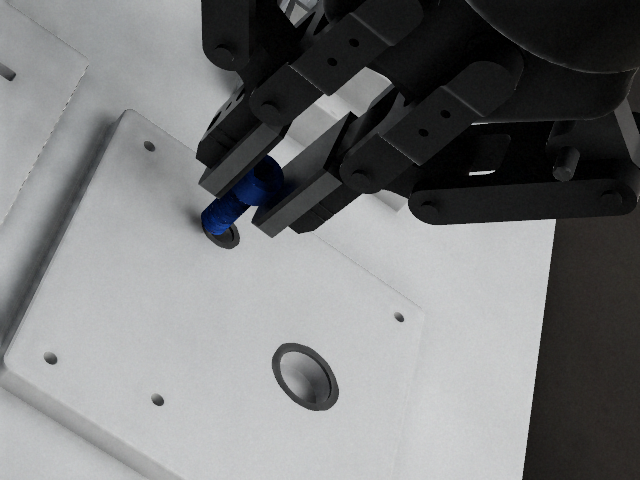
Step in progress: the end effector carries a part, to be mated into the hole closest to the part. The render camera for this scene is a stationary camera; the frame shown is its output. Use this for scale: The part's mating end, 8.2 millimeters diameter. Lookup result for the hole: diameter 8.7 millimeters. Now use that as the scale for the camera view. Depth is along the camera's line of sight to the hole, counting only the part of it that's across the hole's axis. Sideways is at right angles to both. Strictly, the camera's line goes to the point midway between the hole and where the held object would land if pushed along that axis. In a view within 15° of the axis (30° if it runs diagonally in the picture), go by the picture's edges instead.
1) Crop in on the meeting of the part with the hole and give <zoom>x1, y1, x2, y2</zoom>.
<zoom>170, 100, 320, 250</zoom>
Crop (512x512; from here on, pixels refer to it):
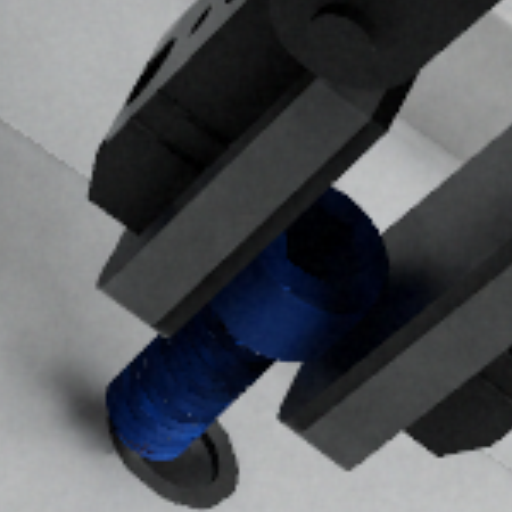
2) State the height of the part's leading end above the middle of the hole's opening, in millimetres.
4.2 mm
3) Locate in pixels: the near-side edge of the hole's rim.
(151,469)
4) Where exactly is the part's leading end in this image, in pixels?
(145,417)
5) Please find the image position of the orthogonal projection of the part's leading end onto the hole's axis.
(202,416)
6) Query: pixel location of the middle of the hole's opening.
(174,445)
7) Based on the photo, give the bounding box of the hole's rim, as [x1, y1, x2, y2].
[129, 401, 219, 488]
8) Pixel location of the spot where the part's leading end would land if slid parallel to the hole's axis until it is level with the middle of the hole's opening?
(118,446)
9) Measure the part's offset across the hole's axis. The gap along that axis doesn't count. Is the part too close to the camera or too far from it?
Too close
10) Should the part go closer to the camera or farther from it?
Farther
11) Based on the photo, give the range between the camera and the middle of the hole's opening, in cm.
47.6 cm
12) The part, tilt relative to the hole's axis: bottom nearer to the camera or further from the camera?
further
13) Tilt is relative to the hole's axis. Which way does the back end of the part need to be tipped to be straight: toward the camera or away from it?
The back end needs to be tipped away from the camera.
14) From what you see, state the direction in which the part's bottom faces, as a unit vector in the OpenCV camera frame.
[-0.54, 0.48, 0.69]
